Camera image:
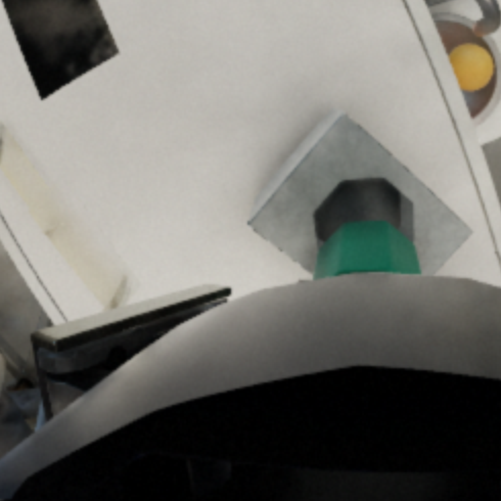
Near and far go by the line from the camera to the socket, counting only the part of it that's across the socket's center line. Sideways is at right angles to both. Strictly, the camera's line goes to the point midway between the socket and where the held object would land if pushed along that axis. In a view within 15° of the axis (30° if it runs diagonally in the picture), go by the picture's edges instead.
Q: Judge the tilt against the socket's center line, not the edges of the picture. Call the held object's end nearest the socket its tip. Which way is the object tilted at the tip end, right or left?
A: Right

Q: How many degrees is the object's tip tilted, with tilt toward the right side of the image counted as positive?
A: 10°

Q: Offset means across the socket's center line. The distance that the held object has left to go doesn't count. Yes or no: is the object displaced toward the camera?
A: No
